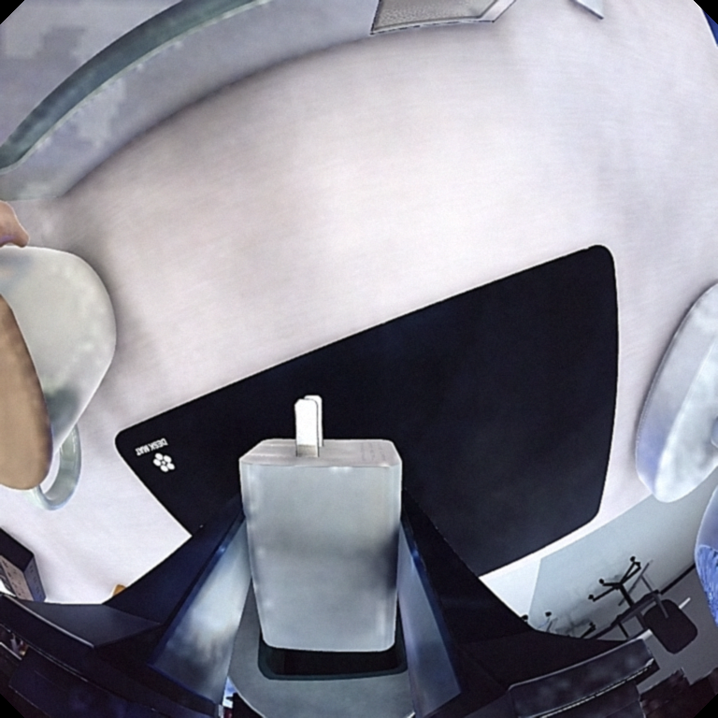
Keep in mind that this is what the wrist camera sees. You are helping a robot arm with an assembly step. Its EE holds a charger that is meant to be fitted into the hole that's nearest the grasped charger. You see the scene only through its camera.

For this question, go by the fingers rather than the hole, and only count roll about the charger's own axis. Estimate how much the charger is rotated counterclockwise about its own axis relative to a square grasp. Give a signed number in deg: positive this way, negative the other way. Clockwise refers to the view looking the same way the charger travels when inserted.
0
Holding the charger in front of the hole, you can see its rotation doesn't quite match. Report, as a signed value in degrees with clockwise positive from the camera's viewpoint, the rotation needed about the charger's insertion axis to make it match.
-4 degrees
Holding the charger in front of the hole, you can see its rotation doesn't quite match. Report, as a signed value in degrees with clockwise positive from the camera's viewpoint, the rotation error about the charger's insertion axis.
+4 degrees
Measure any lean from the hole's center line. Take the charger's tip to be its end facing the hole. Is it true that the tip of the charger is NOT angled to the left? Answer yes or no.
no
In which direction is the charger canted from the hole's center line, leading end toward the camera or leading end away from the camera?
Toward
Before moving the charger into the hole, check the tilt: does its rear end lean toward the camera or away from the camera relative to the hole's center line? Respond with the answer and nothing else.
Away
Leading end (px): (330,622)
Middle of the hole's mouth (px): (333,629)
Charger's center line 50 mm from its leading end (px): (324,501)
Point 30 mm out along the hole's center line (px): (324,596)
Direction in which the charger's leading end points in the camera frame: [0.01, 1.00, -0.03]
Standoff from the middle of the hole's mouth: 7.0 mm
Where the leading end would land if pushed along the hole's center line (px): (332,629)
